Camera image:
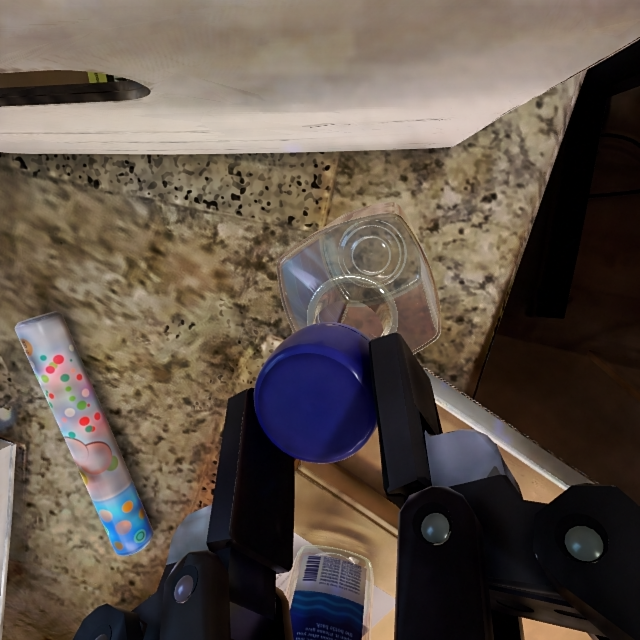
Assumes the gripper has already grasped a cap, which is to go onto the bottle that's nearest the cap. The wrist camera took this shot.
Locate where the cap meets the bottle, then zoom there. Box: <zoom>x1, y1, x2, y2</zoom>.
<zoom>260, 240, 460, 440</zoom>
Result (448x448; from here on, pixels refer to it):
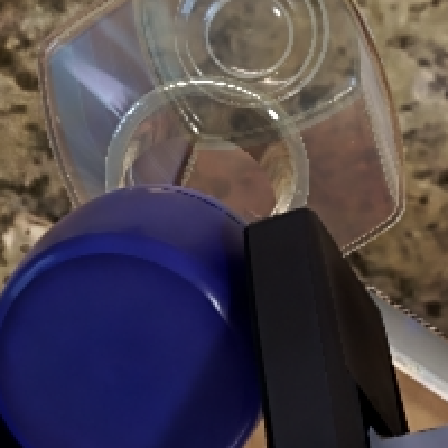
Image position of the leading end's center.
(162, 303)
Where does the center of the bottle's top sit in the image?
(194, 214)
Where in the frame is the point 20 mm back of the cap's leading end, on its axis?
(120, 369)
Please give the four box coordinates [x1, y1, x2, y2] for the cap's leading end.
[43, 181, 288, 418]
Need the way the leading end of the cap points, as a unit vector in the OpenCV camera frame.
[0.24, -0.22, 0.95]
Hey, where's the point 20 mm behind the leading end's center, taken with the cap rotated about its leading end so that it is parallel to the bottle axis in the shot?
(137, 381)
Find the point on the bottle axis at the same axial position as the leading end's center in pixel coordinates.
(175, 275)
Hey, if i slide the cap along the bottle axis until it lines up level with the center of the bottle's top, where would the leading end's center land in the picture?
(182, 237)
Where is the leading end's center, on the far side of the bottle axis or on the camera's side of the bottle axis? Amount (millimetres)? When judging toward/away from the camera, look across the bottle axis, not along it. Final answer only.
far side, 3.9 mm
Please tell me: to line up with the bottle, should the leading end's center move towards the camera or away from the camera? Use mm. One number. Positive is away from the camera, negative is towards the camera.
-3.9
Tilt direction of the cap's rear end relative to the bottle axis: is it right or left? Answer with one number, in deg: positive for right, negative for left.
-6
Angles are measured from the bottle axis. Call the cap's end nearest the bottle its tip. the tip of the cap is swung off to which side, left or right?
right
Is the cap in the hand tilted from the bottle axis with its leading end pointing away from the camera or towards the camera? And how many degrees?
away, 2°
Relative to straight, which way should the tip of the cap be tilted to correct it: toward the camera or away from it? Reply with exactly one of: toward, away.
toward
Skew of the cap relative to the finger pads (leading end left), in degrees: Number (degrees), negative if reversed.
0
